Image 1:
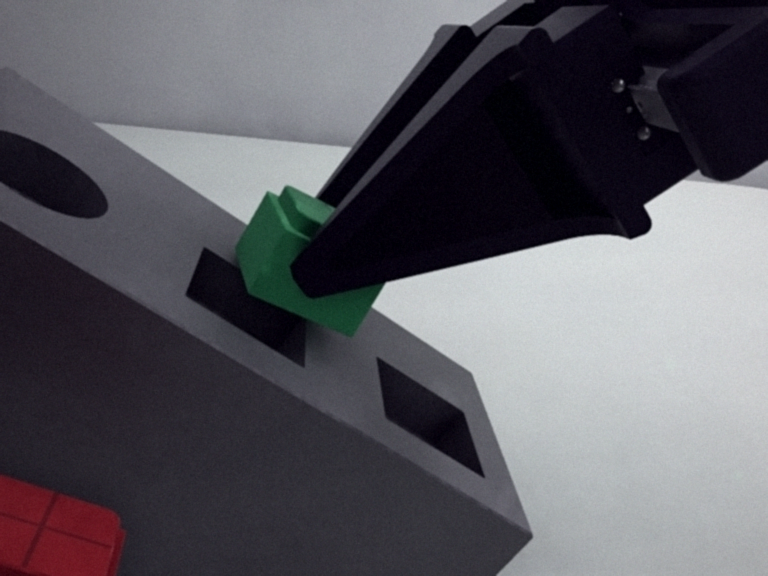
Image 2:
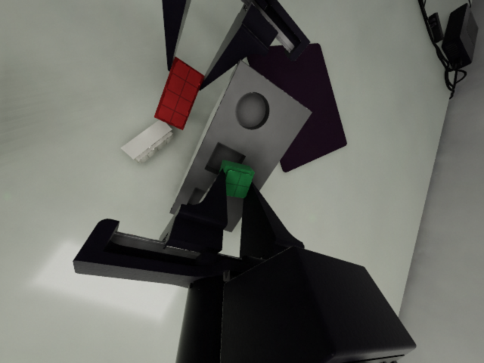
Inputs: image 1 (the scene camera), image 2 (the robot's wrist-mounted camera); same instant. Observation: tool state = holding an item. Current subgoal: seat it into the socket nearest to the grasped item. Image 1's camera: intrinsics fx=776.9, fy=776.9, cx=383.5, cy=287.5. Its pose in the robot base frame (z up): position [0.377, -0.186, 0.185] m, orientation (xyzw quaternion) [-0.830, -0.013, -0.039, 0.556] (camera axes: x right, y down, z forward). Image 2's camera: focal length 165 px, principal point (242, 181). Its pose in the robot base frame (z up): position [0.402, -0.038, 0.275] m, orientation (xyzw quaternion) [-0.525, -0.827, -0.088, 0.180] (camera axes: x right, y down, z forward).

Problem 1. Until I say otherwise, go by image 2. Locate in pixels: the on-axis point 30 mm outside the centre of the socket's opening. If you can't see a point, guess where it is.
(227, 174)
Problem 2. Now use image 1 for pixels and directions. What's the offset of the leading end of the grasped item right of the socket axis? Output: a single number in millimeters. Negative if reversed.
6.4
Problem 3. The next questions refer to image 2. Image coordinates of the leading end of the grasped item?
(232, 176)
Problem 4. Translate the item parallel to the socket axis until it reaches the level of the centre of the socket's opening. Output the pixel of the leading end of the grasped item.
(232, 174)
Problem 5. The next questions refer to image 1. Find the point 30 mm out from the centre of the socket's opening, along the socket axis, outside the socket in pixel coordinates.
(319, 213)
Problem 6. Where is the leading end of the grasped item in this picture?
(291, 291)
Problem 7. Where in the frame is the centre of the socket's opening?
(251, 304)
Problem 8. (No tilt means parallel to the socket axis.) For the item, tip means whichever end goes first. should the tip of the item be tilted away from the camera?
yes
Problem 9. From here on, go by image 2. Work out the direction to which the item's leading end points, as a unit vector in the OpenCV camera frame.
[-0.25, -0.40, 0.88]
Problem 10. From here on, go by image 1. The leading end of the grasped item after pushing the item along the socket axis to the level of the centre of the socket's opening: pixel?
(283, 302)
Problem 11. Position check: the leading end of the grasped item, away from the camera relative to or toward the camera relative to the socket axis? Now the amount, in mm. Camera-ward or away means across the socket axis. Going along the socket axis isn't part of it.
Away, 15.2 mm
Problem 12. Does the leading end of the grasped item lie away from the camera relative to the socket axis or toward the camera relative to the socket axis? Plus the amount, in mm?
Away, 15.2 mm
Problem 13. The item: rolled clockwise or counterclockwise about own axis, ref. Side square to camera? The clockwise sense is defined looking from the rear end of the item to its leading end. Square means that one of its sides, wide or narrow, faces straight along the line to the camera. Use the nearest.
Counterclockwise
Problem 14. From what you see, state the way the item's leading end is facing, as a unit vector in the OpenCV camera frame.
[-0.52, 0.83, 0.23]
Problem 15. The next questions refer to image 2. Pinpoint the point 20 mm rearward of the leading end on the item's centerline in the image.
(236, 183)
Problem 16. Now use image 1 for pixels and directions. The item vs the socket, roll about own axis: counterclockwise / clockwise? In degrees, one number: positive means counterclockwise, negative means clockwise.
11
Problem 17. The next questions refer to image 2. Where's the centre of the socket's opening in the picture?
(225, 162)
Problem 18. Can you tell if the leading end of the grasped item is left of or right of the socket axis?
Right
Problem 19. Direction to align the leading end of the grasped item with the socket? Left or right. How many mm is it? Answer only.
Left, 5.1 mm
